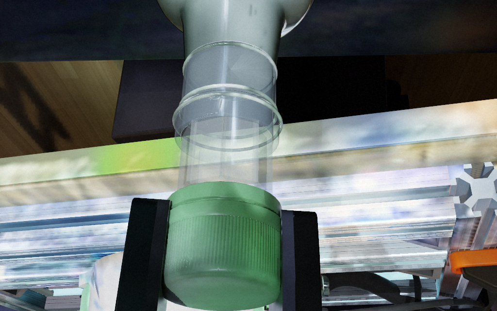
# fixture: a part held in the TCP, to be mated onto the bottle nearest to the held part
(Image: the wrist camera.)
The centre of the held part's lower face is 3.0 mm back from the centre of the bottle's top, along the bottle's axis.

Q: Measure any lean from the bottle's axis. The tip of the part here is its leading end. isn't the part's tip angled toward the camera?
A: no
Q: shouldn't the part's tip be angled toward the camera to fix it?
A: yes
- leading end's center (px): (223,209)
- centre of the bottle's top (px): (224,196)
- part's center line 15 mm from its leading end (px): (220,276)
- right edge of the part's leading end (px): (281,211)
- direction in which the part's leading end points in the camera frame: [0.01, -0.85, 0.53]
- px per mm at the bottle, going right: 4.6
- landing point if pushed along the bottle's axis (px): (224,196)
